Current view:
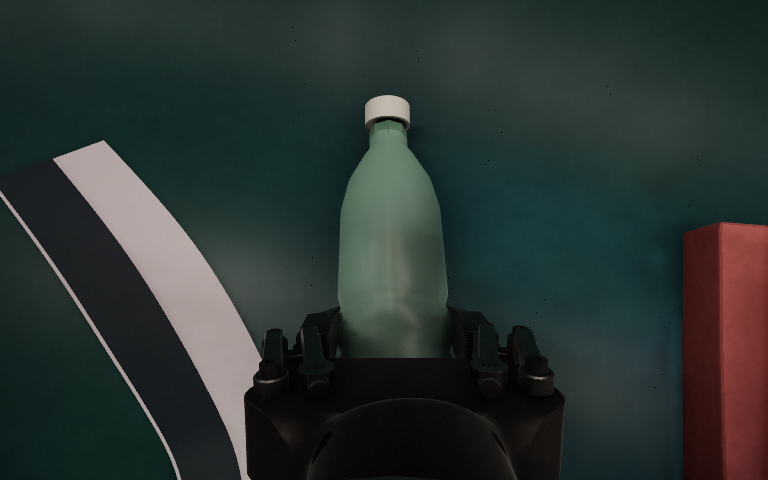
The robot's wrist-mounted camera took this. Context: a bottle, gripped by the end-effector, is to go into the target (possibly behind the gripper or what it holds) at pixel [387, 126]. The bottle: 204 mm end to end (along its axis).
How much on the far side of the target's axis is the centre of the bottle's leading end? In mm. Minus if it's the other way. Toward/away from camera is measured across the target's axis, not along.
0.4

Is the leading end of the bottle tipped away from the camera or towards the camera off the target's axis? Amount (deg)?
away, 17°

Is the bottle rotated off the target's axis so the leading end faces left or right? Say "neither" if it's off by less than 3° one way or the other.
neither

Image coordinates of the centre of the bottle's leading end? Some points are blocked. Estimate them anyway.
[388, 133]

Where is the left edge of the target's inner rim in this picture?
[367, 126]

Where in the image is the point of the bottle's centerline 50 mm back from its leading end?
[389, 195]

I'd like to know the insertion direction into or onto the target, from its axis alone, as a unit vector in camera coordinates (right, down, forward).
[-0.01, -0.98, 0.19]

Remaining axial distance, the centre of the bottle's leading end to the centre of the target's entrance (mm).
4.7 mm

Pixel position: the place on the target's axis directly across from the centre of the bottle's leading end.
[387, 132]

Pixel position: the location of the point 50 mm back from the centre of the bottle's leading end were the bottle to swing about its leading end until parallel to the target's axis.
[389, 204]

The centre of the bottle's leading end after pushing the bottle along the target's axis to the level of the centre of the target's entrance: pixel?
[387, 126]

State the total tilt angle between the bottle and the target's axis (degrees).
17°
